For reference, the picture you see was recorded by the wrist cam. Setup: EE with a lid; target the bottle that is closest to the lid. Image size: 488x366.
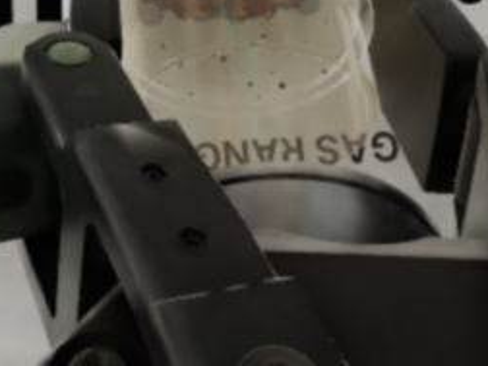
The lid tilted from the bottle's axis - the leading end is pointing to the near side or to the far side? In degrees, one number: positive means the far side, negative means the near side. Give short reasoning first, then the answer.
If it were straight, the lid would be seen about 66° from end-on
It's seen about 57° from end-on
Its tail end leans 66 - 57 = 9° to the near side, so its leading end points to the far side
Answer: 9

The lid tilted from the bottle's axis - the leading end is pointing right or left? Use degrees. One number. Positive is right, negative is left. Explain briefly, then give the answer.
Leading end at [268, 273]
10 mm back along its center line: [280, 346]
If it were straight, that would be at [278, 352]
The difference has a component of 2.8 px right
At about 8.06 px/mm, that's 2.8 / 8.06 = 0.3 mm
Its tail end leans asin(0.3 / 10) = 2° that way, so its leading end points left
Answer: -2

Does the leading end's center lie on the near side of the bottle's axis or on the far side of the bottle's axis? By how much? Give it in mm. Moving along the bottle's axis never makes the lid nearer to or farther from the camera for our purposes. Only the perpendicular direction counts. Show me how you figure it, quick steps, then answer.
Leading end at [268, 273], bottle at [248, 121]
Gap along the axis ≈ 22.9 mm
Pushed straight on, it lands at [250, 121]
Its miss has a component of 0.1 px to the near side
Scale that way ≈ 3.68 px/mm
Offset = 0.1 / 3.68 = 0.0 mm
Answer: 0.0 mm

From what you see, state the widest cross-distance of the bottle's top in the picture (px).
263 px

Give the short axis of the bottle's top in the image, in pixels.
144 px
